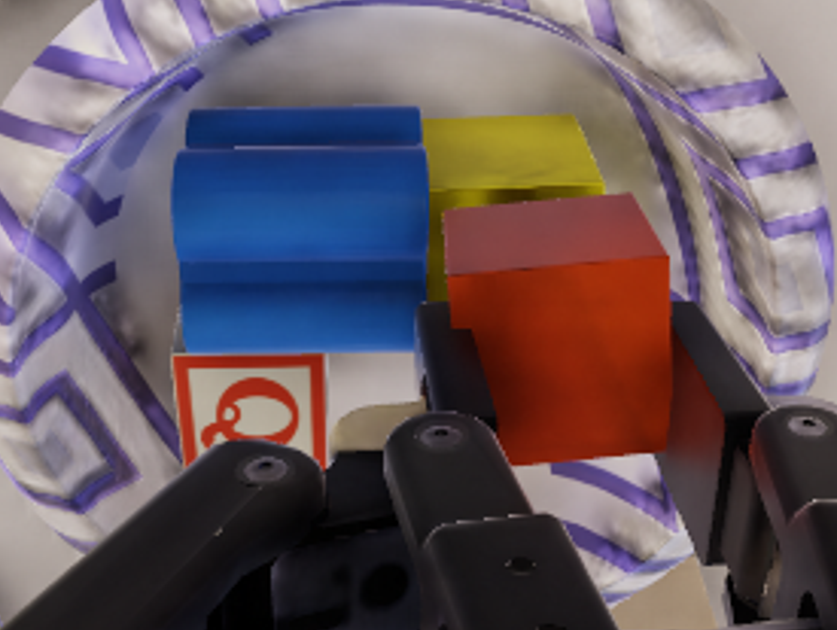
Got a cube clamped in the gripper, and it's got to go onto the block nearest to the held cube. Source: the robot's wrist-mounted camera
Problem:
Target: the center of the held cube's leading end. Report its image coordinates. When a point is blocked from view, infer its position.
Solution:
x=544, y=289

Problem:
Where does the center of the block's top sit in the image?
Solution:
x=514, y=266

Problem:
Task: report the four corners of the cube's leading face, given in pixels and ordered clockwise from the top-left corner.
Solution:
x=442, y=208, x=633, y=191, x=639, y=365, x=459, y=382

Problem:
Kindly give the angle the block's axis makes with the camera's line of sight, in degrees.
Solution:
31.0

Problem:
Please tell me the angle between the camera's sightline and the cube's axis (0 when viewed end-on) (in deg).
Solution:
21.9

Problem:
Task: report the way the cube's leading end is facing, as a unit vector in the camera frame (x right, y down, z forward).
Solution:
[0.02, -0.38, 0.93]

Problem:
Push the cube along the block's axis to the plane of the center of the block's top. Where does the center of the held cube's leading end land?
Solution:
x=534, y=252

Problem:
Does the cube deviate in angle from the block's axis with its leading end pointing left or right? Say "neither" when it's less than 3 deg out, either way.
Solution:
neither

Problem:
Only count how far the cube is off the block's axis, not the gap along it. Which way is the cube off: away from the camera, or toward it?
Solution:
toward

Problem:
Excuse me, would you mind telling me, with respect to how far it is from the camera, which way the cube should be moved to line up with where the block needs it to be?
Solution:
Farther from the camera

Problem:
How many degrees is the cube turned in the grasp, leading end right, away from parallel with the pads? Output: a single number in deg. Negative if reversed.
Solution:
3.7

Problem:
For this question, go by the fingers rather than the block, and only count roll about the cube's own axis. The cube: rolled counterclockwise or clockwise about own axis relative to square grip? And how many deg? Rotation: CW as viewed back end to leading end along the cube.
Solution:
6.9 deg counterclockwise

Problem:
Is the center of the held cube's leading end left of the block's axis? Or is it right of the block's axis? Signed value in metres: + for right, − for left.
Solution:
0.004

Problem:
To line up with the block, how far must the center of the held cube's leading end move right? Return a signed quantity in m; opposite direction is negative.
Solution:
-0.004

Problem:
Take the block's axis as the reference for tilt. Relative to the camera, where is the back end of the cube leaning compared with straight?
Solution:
Toward the camera

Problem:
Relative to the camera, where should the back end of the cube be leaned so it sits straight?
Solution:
Away from the camera

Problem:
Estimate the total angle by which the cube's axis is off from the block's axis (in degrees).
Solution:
10.5
